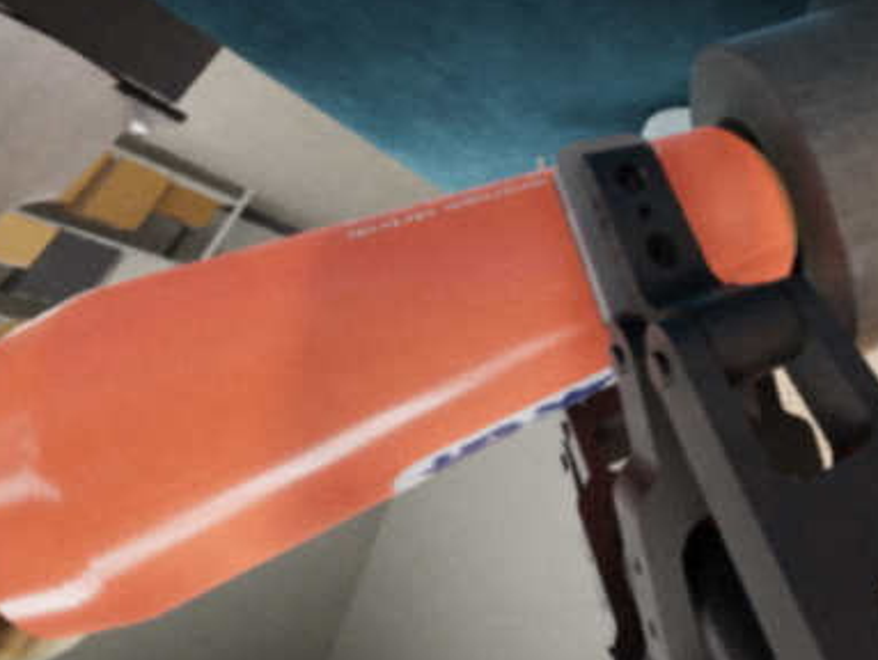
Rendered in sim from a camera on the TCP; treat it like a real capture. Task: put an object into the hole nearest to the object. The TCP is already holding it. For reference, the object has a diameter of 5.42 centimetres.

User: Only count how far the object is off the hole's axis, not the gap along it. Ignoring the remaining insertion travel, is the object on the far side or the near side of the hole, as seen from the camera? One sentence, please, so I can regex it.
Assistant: It is on the near side.
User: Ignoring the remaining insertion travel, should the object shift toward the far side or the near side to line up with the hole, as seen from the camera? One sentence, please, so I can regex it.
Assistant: It should shift toward the far side.
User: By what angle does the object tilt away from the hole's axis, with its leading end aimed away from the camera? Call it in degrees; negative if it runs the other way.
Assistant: 17
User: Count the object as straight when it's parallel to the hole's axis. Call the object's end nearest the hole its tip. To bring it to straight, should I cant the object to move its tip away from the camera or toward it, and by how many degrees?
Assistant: Tip toward the camera, 17°
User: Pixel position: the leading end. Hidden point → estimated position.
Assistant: x=741, y=210
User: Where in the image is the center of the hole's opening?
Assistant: x=752, y=205
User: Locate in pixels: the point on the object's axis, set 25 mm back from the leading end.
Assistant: x=671, y=236
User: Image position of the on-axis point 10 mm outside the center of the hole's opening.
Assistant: x=724, y=215
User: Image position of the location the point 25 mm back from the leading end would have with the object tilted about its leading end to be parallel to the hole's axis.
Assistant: x=663, y=238
